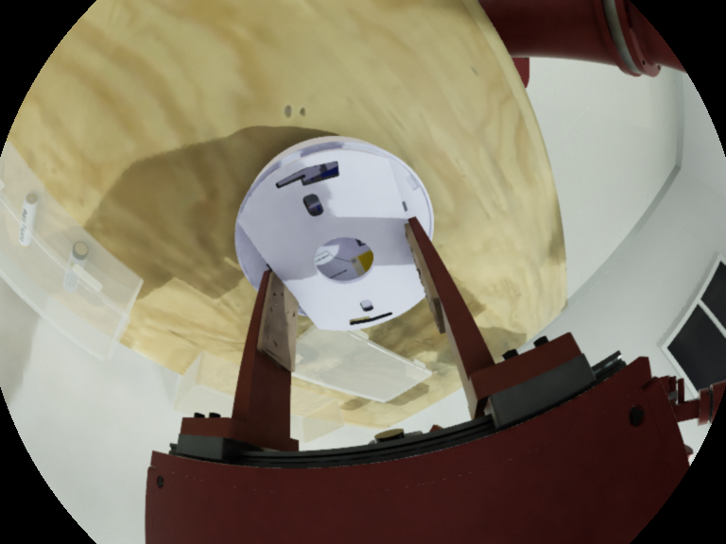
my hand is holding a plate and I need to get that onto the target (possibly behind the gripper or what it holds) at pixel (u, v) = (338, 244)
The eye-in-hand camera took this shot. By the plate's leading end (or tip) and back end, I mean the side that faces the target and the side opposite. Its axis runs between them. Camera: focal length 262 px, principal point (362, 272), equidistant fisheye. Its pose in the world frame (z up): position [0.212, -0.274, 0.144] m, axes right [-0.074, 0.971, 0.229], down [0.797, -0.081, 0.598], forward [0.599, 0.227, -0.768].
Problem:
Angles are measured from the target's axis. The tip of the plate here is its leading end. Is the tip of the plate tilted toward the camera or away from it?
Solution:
toward

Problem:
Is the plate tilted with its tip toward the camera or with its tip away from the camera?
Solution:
It's tilted 2° with its tip toward the camera.

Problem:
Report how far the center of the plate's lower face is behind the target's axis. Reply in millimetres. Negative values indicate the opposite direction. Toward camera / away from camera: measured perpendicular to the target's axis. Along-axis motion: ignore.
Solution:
-0.8

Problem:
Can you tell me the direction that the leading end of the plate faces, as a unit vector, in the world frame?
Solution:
[-0.07, 0.14, -0.99]

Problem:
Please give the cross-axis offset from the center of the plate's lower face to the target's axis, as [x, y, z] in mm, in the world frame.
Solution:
[0.8, 0.0, 0.0]

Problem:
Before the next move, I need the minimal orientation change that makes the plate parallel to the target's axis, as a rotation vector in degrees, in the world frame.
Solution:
[-8, -4, 0]

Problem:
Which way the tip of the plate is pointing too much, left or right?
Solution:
It points too much to the right.

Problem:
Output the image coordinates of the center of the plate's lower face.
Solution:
(343, 259)

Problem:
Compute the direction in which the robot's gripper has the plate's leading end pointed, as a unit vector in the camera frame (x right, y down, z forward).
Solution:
[-0.08, -0.66, 0.75]

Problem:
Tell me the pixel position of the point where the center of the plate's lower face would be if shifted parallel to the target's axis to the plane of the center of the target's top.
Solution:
(338, 243)
